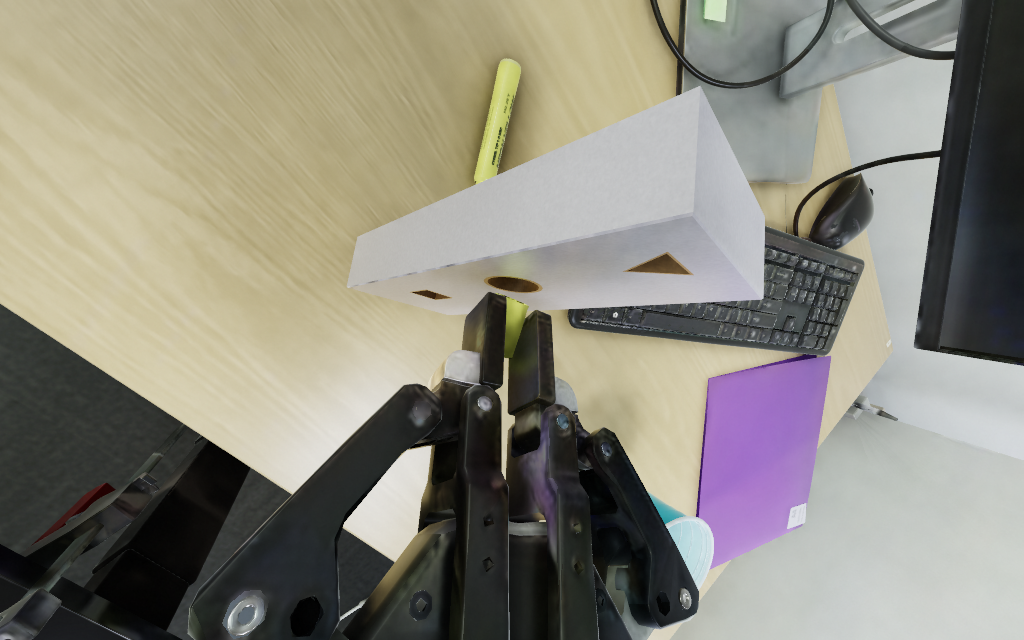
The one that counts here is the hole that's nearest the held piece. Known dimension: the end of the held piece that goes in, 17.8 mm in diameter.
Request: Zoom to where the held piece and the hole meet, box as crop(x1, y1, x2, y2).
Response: crop(440, 220, 560, 340)
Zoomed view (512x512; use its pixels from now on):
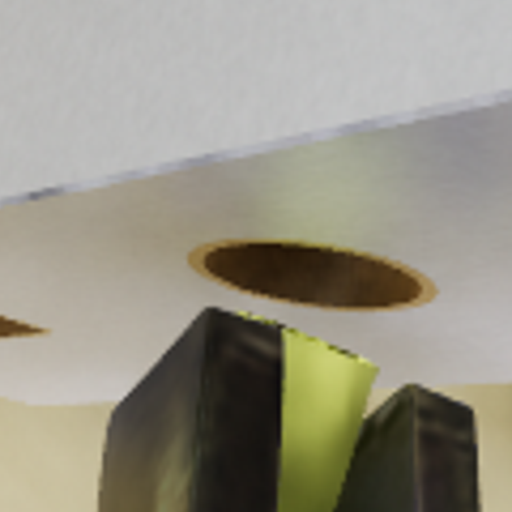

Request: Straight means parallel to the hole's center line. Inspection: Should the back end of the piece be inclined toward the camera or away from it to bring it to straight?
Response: The back end should be inclined 15° toward the camera.

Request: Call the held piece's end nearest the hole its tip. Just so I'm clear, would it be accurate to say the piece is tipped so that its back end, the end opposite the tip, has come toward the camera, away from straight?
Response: No

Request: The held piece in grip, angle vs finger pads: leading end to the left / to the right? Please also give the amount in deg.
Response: 0 degrees

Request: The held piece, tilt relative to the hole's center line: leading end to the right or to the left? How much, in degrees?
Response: Right, 14 degrees

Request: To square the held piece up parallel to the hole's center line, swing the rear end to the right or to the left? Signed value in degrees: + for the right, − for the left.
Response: 14

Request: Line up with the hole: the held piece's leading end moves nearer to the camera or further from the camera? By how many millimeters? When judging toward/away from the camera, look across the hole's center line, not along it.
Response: Further, 4.3 mm

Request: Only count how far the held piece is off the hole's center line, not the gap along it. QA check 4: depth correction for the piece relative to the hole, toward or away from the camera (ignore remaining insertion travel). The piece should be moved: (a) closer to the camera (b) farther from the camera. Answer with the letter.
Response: b

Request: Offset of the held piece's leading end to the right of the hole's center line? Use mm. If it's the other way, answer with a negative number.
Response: 0.5
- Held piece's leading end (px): (309, 337)
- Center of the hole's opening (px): (312, 277)
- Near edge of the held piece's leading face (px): (303, 339)
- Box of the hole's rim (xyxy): [203, 243, 422, 308]
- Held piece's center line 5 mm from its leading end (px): (289, 386)
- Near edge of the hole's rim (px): (316, 247)
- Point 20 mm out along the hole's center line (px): (284, 476)
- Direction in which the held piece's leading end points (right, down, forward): [0.37, -0.92, -0.10]
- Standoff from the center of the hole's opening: 7.0 mm
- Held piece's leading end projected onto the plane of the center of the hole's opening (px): (319, 266)
